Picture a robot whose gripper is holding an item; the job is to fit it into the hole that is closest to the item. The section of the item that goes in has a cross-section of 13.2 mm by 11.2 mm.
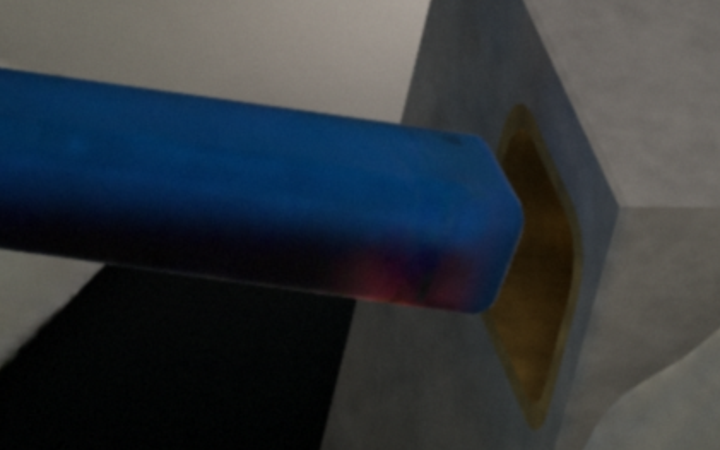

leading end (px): (496, 226)
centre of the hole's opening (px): (526, 262)
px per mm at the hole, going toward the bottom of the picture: 12.4
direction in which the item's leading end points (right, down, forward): [0.90, 0.13, 0.42]
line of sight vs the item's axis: 64°
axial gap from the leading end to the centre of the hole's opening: 4.3 mm
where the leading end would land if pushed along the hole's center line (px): (546, 227)

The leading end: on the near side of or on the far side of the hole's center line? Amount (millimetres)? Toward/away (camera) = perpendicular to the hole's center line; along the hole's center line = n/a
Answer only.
4.5 mm to the near side

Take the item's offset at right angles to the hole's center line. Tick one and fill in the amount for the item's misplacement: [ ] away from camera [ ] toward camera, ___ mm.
Toward camera, 4.5 mm

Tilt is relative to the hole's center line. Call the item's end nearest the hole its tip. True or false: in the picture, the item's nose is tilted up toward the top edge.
False

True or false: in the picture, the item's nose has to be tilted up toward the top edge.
True

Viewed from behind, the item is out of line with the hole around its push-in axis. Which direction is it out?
Counterclockwise

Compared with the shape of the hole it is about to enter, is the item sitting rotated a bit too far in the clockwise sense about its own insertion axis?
No

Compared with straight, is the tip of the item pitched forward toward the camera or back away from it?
The tip is pitched back away from the camera.

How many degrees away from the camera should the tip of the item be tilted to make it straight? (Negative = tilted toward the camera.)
-7°
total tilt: 9°
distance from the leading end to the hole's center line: 5.3 mm
